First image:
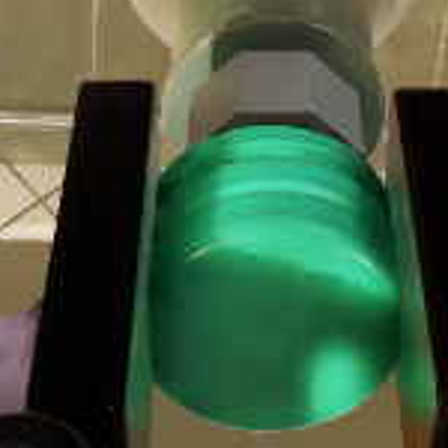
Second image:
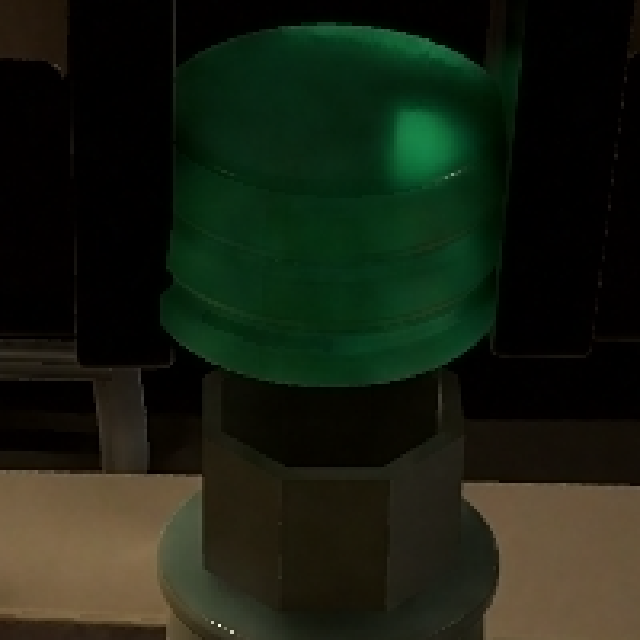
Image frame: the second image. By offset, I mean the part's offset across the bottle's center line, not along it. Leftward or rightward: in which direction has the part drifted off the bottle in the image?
Leftward
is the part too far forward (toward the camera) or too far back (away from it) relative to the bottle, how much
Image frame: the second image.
too far back, 1.6 mm
